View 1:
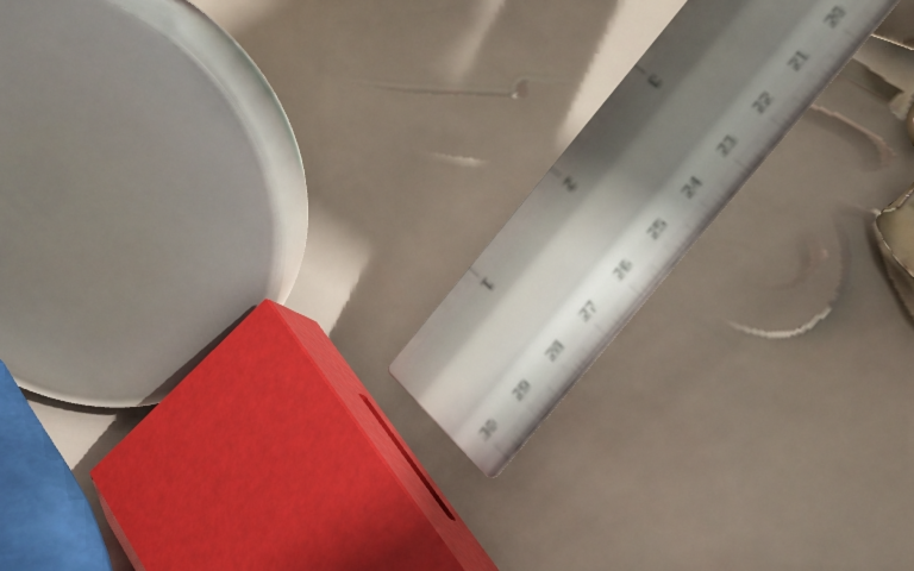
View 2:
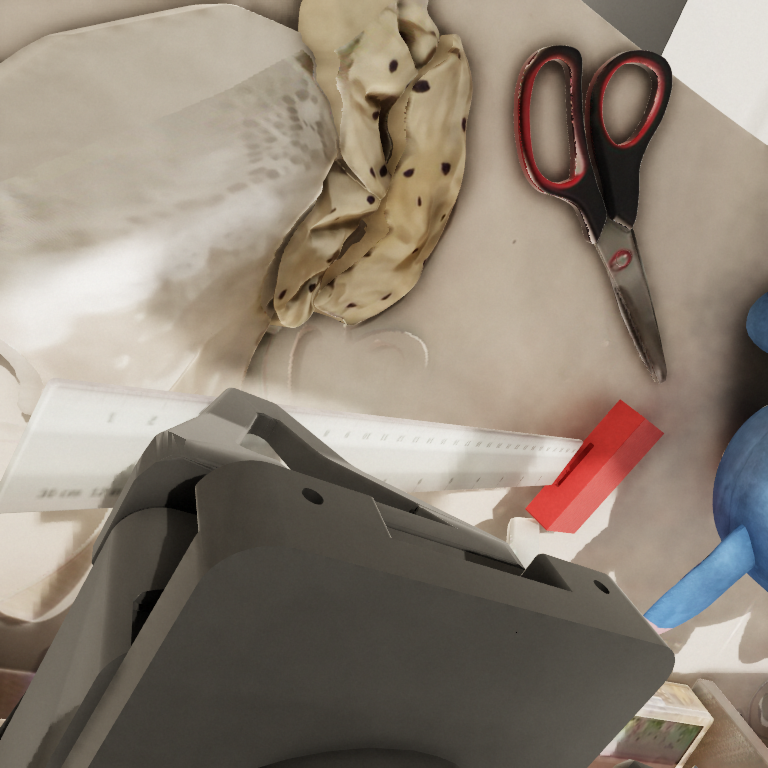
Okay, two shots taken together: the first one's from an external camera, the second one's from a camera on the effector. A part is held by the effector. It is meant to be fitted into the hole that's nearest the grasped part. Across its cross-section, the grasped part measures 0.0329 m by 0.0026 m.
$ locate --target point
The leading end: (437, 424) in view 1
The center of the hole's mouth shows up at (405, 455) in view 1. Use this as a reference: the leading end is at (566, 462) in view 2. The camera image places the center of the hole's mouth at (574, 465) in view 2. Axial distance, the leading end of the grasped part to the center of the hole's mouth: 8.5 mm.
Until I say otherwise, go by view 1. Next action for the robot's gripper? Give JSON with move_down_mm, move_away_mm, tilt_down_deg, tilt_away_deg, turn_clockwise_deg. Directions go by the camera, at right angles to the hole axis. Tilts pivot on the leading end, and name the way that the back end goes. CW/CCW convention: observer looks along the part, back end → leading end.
{"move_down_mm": 0.1, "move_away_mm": -2.1, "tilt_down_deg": 7, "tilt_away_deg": 1, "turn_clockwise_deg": 2}

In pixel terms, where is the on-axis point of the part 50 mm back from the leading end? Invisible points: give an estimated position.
(600, 228)

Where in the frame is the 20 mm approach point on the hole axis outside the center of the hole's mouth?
(478, 386)

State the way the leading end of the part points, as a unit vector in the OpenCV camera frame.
[-0.63, 0.77, 0.15]

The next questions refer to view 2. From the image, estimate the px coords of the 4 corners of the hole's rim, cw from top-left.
(590, 441), (594, 445), (557, 487), (553, 484)

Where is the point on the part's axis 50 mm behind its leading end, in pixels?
(533, 461)

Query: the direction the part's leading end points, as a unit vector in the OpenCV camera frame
[0.58, 0.11, 0.81]

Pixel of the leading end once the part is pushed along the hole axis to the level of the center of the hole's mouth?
(570, 464)

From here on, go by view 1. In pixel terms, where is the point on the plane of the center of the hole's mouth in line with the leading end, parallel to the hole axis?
(407, 453)
